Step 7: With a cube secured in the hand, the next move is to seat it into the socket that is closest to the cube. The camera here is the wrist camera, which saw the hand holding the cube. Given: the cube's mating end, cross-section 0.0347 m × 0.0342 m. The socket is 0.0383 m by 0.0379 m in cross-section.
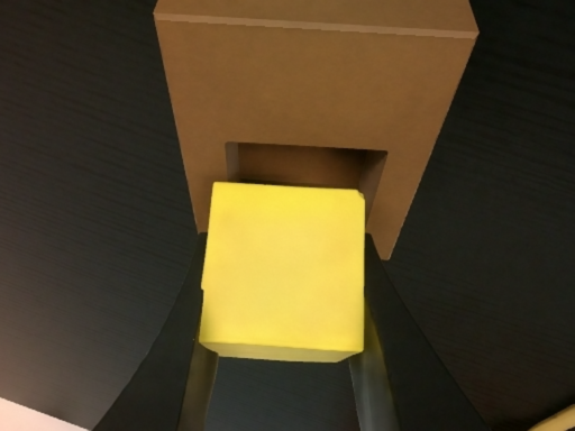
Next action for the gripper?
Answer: Tilt the cube's back end 16 degrees towards the camera, pivoting on its leading end. Shift the cube 3.7 mm right. Then slide it straight in.
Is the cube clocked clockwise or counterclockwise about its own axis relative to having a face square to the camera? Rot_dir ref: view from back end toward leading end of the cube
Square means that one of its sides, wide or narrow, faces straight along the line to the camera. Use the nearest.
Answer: Clockwise
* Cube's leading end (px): (286, 212)
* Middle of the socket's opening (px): (301, 197)
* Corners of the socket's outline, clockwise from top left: (222, 140), (388, 150), (362, 241), (232, 233)
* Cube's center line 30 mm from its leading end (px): (280, 331)
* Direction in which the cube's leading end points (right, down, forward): [0.04, -0.93, 0.36]
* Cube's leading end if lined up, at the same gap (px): (300, 212)
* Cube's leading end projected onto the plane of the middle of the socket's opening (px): (286, 197)
